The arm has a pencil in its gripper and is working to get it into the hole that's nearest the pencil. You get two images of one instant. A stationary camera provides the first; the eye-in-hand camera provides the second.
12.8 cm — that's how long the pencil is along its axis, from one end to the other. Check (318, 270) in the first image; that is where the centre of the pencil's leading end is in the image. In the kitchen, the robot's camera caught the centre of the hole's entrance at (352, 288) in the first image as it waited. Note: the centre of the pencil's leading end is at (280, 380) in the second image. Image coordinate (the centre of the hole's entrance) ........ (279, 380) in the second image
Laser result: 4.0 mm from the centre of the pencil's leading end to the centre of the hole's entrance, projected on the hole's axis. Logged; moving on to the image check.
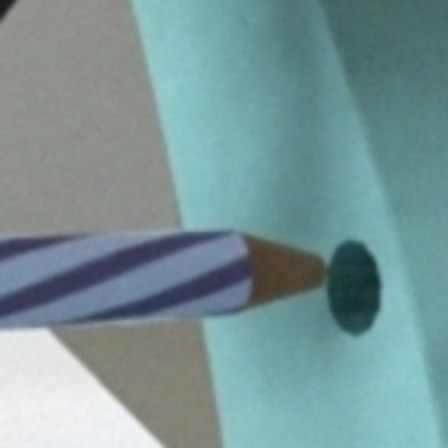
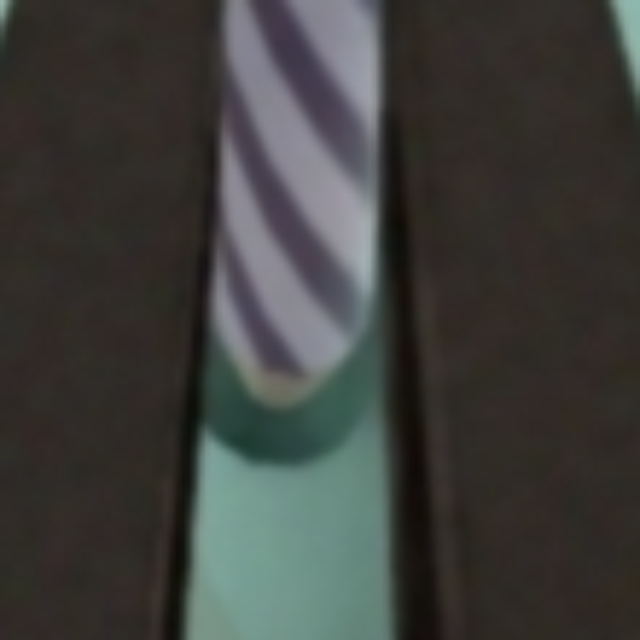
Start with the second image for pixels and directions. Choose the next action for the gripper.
Move the pencil 1.9 mm to the far side. Then push it straight in.
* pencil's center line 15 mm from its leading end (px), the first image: (169, 278)
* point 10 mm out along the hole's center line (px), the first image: (261, 295)
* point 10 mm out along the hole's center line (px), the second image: (283, 286)
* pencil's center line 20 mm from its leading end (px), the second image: (287, 180)
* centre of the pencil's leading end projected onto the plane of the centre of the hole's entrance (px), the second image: (278, 416)
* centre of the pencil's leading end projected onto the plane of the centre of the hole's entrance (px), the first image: (353, 268)
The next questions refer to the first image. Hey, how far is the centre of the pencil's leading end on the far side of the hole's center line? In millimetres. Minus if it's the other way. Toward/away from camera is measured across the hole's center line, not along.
-0.4
